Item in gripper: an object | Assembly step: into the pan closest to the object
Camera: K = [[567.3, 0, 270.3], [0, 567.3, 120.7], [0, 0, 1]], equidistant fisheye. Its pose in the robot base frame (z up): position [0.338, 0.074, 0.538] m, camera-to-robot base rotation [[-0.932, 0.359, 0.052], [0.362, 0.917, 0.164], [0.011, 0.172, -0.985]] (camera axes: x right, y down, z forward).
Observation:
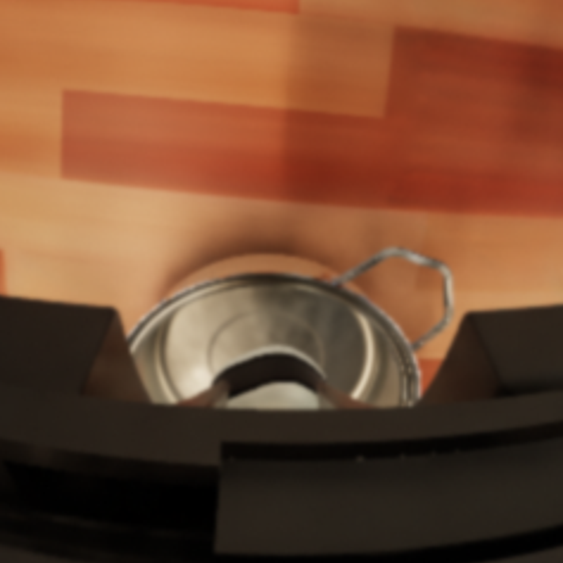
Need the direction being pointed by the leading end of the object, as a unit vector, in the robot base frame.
[0.08, 0.16, -0.98]
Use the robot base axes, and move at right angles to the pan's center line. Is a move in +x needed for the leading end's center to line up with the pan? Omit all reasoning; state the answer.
Yes
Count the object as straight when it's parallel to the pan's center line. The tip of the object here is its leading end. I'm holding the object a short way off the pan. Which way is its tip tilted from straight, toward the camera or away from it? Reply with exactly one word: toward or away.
away
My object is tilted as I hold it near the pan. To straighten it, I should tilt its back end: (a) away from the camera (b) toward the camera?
a
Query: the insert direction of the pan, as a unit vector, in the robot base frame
[0.00, 0.00, -1.00]
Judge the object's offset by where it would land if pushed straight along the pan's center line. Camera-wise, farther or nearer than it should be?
Nearer
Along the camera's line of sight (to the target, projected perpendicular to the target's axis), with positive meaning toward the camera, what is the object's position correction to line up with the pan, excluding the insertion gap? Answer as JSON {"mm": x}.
{"mm": -8.8}
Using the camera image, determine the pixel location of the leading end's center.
(268, 394)
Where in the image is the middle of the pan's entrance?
(266, 410)
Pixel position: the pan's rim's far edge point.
(267, 507)
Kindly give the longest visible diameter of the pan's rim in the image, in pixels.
302 px
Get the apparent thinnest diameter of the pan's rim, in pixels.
230 px
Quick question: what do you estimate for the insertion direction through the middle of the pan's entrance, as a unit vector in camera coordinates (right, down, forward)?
[-0.01, -0.17, 0.99]
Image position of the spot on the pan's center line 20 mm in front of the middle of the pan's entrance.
(266, 452)
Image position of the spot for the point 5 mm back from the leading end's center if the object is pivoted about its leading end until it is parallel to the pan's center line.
(268, 404)
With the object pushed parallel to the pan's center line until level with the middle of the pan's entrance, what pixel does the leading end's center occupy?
(268, 388)
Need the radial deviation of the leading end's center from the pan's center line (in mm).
8.8 mm
